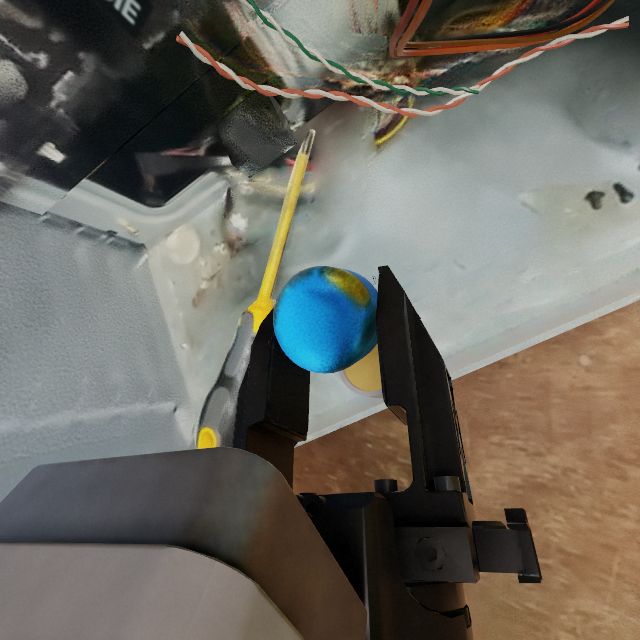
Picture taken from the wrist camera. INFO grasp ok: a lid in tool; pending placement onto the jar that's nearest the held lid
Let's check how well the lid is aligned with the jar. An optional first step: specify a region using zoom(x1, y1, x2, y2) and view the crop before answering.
zoom(270, 200, 520, 450)
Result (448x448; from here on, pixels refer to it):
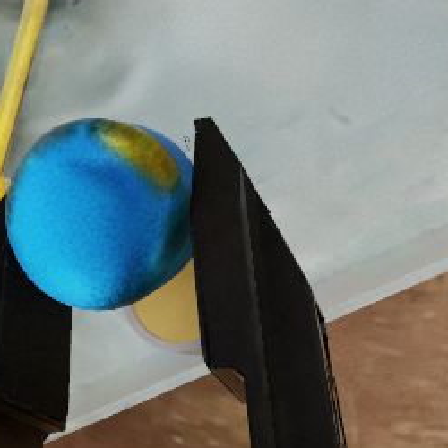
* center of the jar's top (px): [174, 293]
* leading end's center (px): [121, 209]
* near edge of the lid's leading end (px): [206, 217]
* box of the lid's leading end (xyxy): [43, 123, 206, 293]
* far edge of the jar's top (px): [121, 285]
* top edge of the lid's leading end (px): [128, 123]
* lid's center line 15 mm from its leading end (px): [95, 214]
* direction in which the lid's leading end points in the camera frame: [0.35, -0.07, 0.94]
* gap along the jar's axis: 33.0 mm
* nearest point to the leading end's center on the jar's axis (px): [128, 295]
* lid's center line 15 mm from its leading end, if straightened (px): [91, 200]
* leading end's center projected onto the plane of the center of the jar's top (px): [168, 223]

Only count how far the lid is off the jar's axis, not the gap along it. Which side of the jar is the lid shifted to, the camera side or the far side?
The far side, 3.7 mm.

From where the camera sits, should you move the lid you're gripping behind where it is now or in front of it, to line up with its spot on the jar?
In front

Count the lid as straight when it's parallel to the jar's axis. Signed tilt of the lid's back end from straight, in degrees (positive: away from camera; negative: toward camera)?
-3°

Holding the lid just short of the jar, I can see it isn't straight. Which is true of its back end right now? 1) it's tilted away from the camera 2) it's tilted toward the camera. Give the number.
2

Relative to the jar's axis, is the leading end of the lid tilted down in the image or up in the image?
up

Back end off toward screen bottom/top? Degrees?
Toward screen bottom, 9°

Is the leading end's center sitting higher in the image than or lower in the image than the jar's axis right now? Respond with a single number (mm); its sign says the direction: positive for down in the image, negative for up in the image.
-16.3

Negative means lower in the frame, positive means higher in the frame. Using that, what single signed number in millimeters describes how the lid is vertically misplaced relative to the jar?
+16.3 mm
